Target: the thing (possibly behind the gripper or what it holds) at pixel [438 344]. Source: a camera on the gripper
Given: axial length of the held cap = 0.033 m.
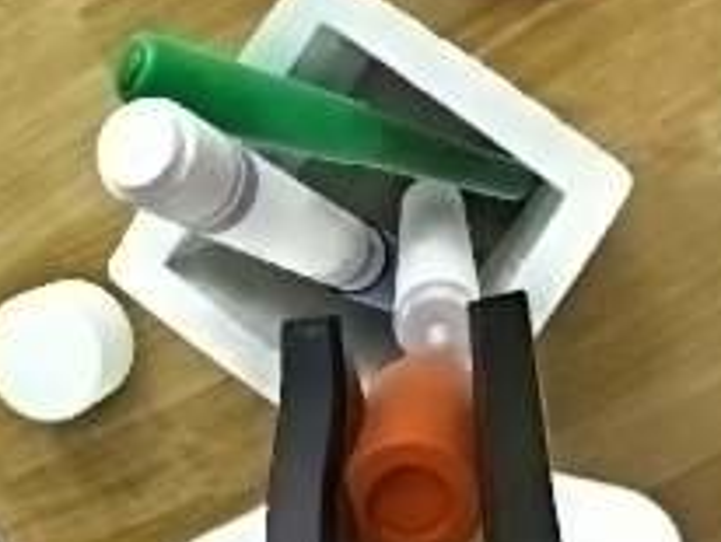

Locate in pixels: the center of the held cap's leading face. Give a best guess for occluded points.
(425, 411)

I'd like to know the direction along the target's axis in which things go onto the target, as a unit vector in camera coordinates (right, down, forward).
[0.17, 0.05, 0.98]

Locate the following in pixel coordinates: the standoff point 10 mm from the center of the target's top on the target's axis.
(434, 359)

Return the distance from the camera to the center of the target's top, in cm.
16.0 cm

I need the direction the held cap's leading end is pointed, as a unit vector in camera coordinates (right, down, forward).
[0.13, 0.03, 0.99]

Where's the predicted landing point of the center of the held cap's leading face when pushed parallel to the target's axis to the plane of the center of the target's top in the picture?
(436, 373)

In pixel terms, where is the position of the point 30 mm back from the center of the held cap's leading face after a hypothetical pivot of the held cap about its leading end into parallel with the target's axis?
(402, 489)

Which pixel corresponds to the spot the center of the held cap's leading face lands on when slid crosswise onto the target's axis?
(428, 379)

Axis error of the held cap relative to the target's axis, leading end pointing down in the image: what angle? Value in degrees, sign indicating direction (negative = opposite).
-1

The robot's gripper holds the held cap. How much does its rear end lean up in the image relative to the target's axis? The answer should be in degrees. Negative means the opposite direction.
-1

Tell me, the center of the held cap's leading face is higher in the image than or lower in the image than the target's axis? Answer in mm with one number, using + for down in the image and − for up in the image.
4.4
